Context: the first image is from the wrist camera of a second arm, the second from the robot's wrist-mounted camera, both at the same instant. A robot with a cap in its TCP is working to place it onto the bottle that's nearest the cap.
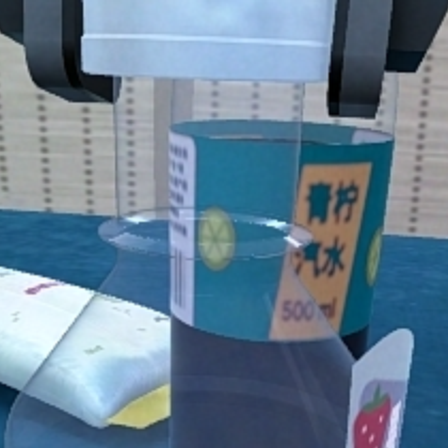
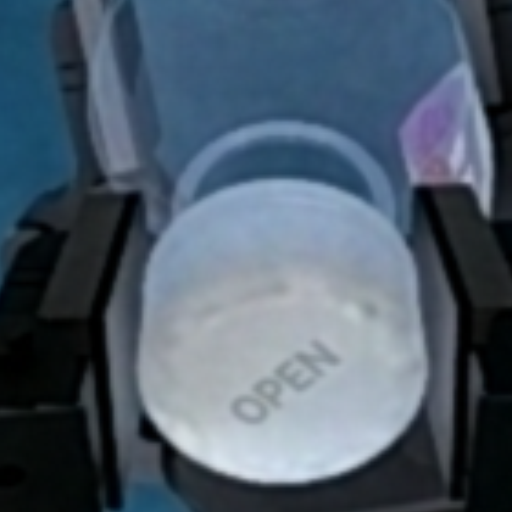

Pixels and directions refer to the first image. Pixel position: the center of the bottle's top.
[206, 222]

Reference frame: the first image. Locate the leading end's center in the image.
[209, 76]

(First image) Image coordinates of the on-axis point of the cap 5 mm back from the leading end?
[210, 34]

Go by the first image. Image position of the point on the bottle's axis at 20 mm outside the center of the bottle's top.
[210, 67]

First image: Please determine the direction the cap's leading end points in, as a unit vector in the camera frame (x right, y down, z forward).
[-0.03, 0.91, 0.42]

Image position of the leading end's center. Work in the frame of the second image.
[281, 294]

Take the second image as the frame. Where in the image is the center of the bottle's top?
[284, 224]

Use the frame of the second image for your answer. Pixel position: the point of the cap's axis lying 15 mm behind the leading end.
[282, 373]

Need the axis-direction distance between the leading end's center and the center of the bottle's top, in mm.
19 mm

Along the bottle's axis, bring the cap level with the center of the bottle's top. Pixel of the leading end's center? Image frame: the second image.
[279, 209]

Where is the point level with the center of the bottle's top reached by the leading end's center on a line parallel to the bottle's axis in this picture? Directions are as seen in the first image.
[205, 218]

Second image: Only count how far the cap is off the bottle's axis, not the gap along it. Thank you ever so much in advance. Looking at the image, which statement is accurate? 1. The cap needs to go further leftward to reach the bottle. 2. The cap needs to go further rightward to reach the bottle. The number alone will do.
2

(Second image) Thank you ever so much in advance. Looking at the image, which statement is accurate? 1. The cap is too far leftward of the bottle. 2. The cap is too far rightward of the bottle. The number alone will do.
1

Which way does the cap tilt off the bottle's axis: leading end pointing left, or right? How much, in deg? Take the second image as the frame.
0 deg

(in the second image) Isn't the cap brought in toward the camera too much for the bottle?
Yes

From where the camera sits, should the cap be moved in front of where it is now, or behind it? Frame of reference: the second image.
behind
